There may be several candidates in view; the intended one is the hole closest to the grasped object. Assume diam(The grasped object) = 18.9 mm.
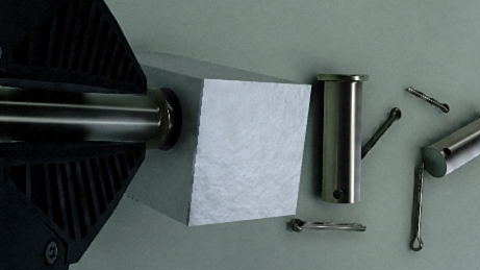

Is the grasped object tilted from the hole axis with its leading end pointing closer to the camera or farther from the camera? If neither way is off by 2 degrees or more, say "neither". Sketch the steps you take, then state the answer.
If it were straight, the grasped object would be seen about 60° from end-on
It's seen about 49° from end-on
Its rear end leans 60 - 49 = 11° closer to the camera, so its leading end points farther from the camera
Final answer: farther
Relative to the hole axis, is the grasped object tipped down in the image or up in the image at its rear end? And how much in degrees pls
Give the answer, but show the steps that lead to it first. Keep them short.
Leading end at [153, 118]
30 mm back along its center line: [65, 116]
If it were straight, that would be at [53, 117]
The difference has a component of 1.4 px up in the image
At about 3.67 px/mm, that's 1.4 / 3.67 = 0.4 mm
Its rear end leans asin(0.4 / 30) = 1° that way, so its leading end points down in the image
Final answer: 1 degree up
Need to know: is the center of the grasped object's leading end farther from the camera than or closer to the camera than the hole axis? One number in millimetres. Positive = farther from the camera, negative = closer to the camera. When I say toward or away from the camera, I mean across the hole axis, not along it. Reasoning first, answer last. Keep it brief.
Leading end at [153, 118], hole at [164, 119]
Gap along the axis ≈ 4.8 mm
Pushed straight in, it lands at [167, 118]
Its miss has a component of 3.0 px closer to the camera
Scale that way ≈ 1.73 px/mm
Offset = 3.0 / 1.73 = 1.7 mm
Final answer: -1.7
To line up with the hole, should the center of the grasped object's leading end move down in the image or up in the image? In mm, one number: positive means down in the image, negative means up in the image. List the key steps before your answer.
Leading end at [153, 118], hole at [164, 119]
Gap along the axis ≈ 4.8 mm
Pushed straight in, it lands at [167, 118]
Its miss has a component of 0.2 px up in the image
Scale that way ≈ 3.22 px/mm
Offset = 0.2 / 3.22 = 0.1 mm
Final answer: +0.1
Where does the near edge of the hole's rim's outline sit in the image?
[182, 119]
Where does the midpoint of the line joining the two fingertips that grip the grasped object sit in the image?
[95, 117]
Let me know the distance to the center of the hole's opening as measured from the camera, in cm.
24.2 cm
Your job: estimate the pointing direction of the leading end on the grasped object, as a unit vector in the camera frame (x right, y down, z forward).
[0.51, 0.01, 0.86]
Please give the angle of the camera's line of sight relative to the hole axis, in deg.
59
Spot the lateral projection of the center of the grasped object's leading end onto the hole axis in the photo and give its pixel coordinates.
[150, 118]
